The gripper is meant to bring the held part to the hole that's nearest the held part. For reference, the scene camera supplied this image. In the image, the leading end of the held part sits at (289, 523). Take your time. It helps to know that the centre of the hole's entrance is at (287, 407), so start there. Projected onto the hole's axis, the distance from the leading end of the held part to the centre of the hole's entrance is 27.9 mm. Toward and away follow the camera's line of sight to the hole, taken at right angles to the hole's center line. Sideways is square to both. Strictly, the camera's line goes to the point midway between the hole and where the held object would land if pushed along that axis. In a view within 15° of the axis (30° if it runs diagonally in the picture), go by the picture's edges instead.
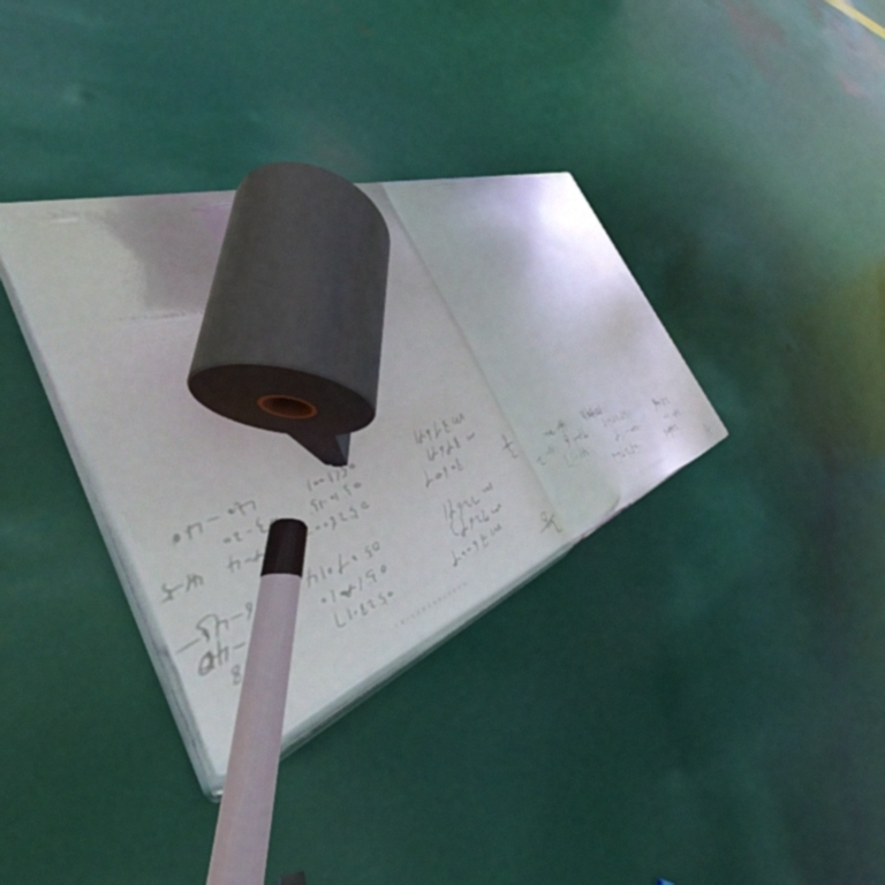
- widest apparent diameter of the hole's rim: 51 px
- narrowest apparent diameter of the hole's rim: 17 px
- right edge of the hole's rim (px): (312, 411)
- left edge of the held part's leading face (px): (270, 521)
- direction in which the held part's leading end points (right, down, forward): [-0.05, -0.86, 0.51]
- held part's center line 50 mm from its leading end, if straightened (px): (249, 796)
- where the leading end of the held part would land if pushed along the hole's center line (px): (306, 409)
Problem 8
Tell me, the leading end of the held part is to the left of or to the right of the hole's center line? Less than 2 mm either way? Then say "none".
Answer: right
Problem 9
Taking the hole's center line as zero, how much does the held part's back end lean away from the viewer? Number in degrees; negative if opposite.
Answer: -13
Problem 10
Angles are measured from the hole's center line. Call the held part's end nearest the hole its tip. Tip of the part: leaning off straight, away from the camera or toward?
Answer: Away
